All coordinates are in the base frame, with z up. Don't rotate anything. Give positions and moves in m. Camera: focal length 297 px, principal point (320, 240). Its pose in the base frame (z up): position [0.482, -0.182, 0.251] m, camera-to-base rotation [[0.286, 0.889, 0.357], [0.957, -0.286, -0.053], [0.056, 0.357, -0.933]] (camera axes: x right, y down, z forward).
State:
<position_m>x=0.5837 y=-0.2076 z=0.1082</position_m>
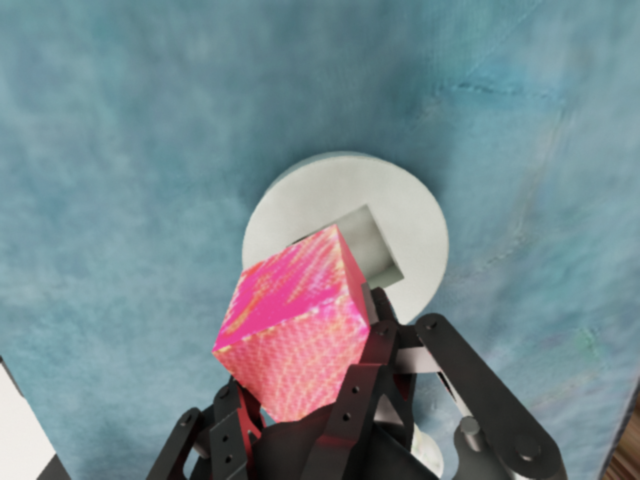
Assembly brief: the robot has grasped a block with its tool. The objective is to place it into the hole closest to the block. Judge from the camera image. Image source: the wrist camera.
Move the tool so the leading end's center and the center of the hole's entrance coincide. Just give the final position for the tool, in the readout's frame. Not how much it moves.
x=0.5903 y=-0.1807 z=0.0740
